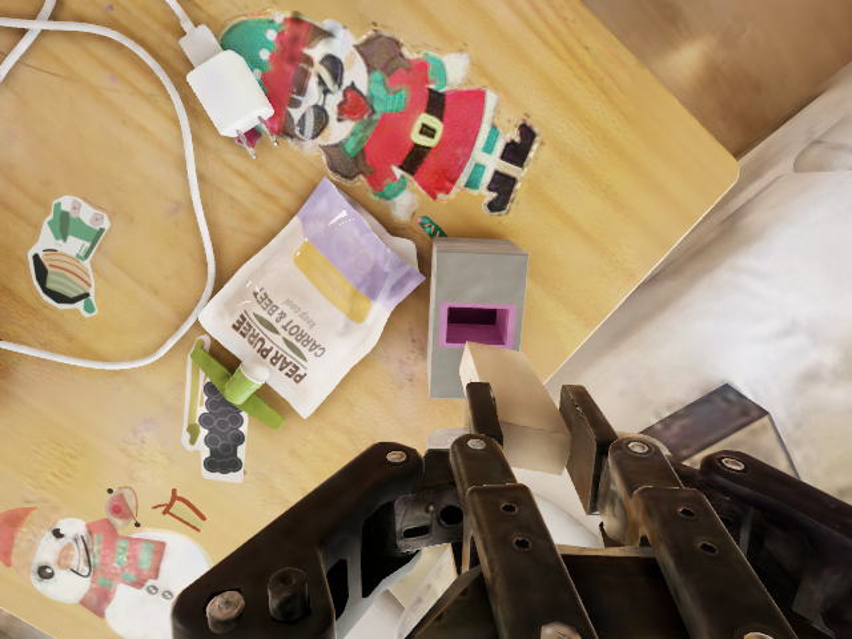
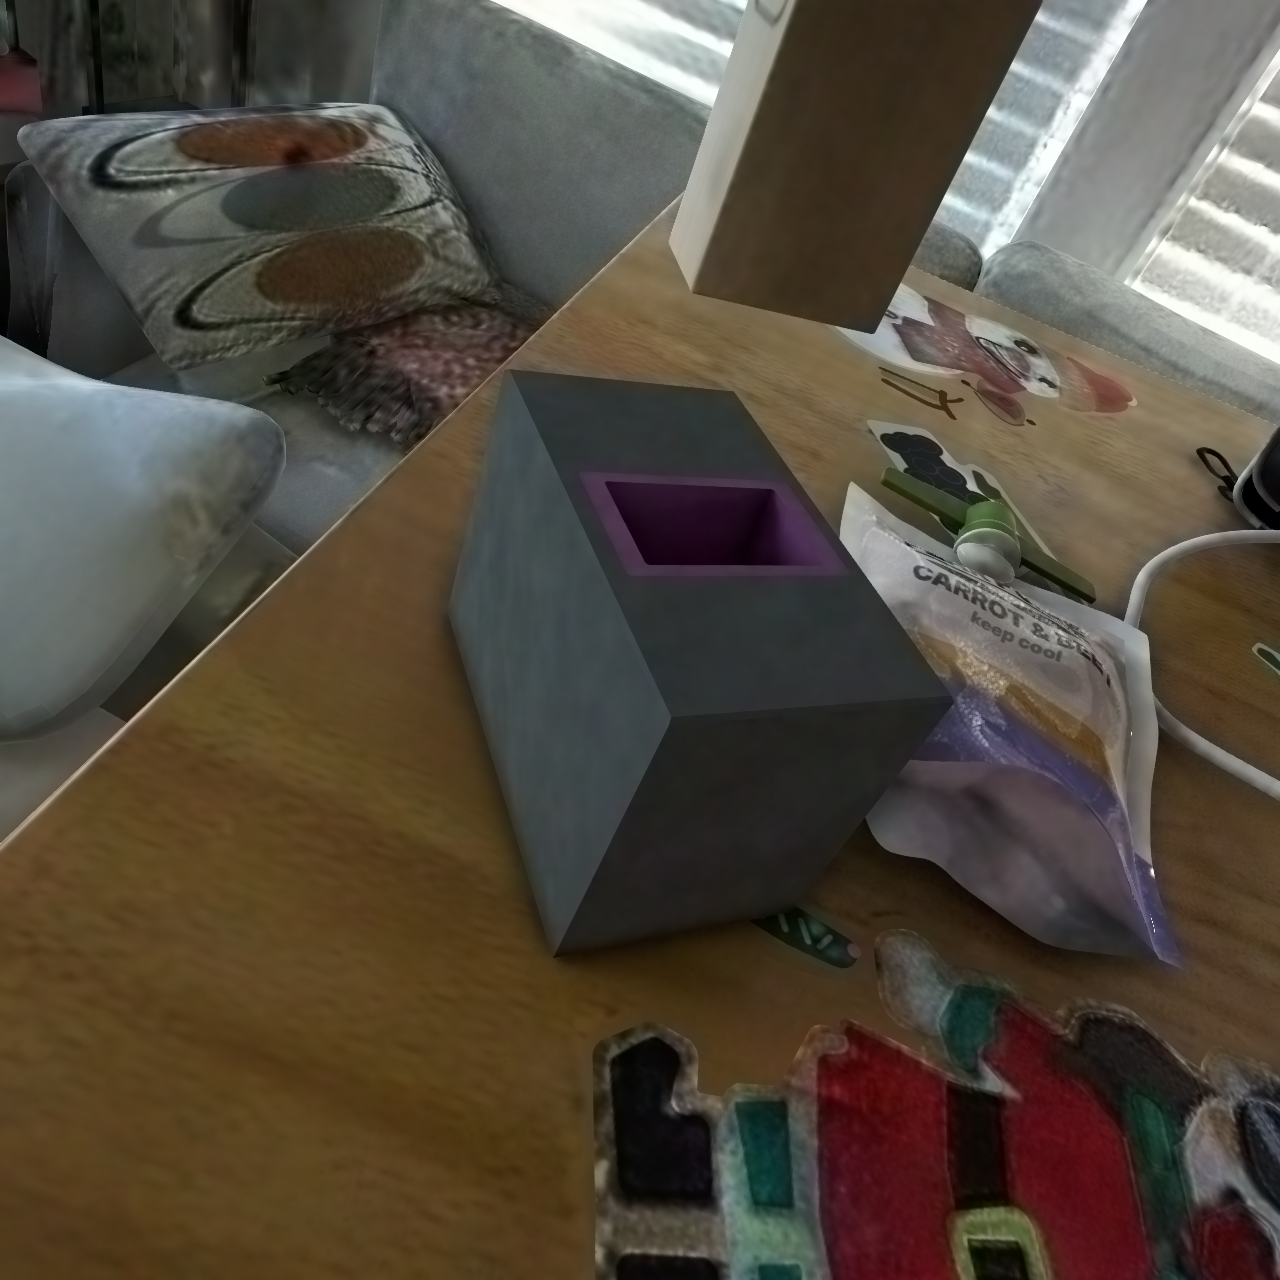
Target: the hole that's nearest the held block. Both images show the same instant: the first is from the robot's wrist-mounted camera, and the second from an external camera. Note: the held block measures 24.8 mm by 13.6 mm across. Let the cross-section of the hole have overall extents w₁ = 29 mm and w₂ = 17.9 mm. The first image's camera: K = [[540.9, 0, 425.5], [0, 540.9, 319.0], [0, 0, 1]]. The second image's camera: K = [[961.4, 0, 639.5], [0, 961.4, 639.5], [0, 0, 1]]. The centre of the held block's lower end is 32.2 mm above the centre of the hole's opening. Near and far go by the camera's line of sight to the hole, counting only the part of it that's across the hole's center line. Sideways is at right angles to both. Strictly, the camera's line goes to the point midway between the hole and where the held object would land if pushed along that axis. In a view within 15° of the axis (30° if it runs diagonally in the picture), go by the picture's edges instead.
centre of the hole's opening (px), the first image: (477, 326)
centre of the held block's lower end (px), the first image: (491, 361)
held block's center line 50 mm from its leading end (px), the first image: (512, 412)
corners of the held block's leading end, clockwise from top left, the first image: (466, 340), (523, 352), (515, 382), (458, 370)
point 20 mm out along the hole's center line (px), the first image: (482, 338)
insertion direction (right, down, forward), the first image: [-0.02, -0.27, 0.96]
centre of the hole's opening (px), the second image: (715, 523)
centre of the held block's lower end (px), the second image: (770, 289)
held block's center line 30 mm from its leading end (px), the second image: (883, 18)
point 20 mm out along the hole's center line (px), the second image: (769, 403)
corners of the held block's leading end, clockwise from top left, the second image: (666, 243), (839, 285), (875, 336), (690, 294)
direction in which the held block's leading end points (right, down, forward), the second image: [-0.30, 0.70, 0.65]
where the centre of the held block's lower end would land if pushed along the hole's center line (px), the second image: (684, 497)
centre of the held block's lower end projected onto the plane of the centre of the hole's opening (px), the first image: (481, 338)

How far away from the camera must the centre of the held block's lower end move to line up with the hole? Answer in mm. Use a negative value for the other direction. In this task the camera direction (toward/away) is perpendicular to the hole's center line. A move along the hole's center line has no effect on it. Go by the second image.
-3.3

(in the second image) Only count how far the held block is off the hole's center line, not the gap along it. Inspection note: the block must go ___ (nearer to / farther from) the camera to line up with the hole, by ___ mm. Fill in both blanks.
Nearer to, 3.3 mm

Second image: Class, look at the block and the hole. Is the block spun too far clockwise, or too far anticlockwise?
clockwise

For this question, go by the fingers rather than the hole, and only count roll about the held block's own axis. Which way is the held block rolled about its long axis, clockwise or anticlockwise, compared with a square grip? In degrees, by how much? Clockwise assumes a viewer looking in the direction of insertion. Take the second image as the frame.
clockwise, 11.0°

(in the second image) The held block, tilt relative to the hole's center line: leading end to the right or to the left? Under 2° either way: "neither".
neither

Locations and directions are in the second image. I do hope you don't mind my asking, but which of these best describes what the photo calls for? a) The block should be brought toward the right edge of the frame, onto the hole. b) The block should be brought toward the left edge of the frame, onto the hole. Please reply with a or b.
a

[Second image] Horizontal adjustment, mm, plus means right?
5.6 mm
